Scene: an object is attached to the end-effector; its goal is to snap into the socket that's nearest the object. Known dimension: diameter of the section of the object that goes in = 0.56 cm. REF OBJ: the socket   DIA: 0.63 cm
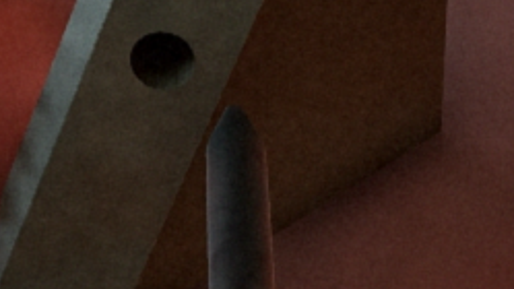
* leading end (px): [234, 113]
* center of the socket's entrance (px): [162, 61]
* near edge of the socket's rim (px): [164, 31]
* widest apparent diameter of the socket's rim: 66 px
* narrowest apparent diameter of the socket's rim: 58 px
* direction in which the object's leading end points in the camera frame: [-0.09, -0.62, 0.78]
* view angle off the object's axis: 26 deg
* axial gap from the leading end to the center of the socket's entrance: 4.4 mm
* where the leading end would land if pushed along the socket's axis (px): [235, 91]
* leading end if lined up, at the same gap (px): [160, 83]

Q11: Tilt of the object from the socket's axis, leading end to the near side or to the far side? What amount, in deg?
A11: far side, 3 deg

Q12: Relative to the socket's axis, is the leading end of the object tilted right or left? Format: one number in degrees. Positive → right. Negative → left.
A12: -1

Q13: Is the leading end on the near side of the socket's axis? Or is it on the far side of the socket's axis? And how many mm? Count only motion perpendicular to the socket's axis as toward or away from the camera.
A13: far side, 2.5 mm

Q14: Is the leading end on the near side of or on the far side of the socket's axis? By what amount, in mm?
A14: far side, 2.5 mm
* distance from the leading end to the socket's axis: 7.6 mm
